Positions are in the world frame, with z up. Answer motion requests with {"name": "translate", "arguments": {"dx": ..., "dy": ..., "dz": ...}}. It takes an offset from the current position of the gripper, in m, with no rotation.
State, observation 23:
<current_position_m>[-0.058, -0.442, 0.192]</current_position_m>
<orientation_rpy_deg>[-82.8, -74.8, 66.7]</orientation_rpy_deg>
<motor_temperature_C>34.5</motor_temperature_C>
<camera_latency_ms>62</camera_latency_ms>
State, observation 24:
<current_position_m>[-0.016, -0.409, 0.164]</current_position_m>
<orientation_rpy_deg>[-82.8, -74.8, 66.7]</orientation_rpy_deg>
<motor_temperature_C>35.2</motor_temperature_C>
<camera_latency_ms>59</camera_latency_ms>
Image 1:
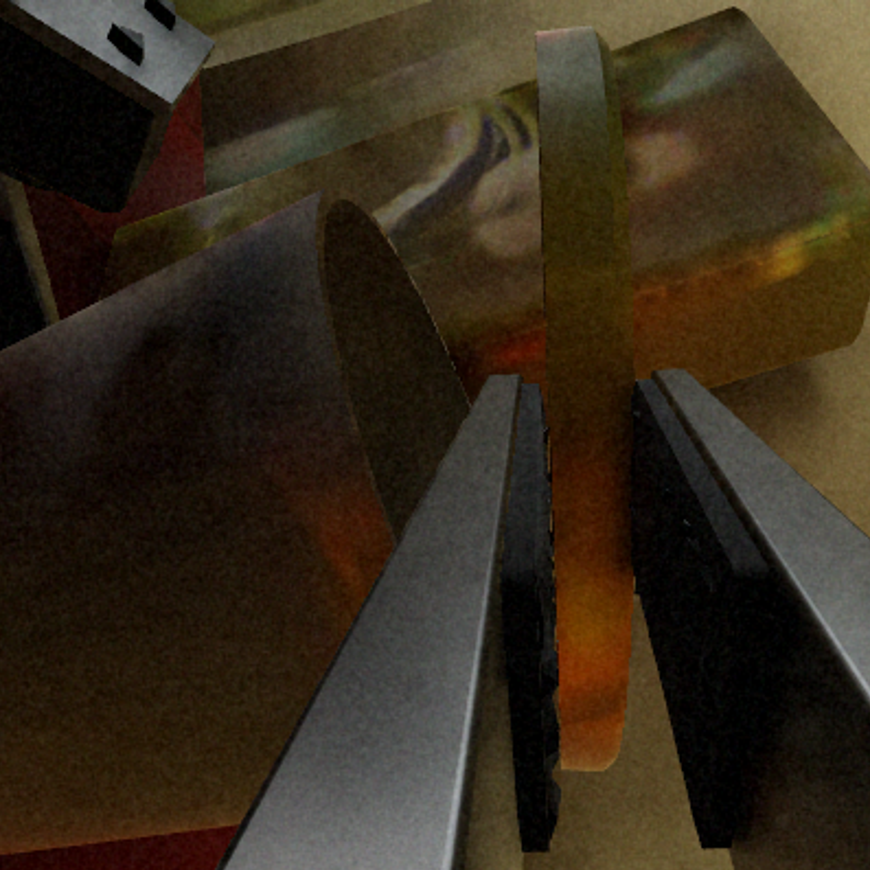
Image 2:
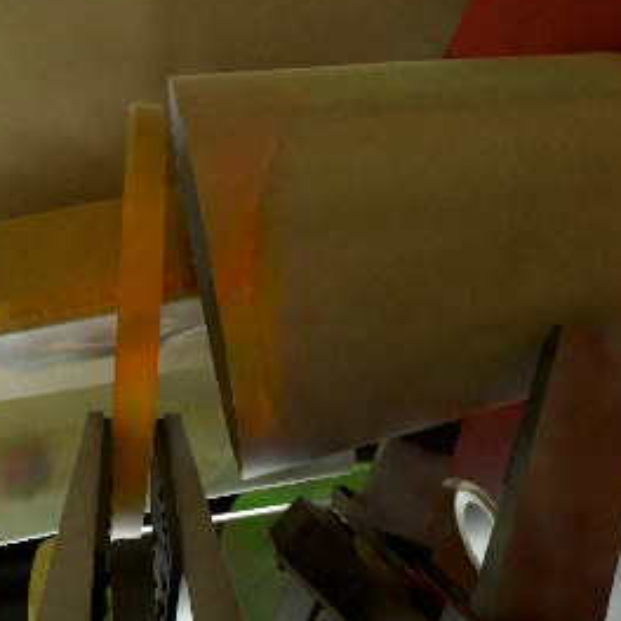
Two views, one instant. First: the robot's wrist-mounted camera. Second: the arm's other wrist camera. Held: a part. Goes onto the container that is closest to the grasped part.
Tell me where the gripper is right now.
[-0.016, -0.409, 0.164]

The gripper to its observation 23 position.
{"name": "translate", "arguments": {"dx": -0.042, "dy": -0.033, "dz": 0.028}}

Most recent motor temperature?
35.2 C
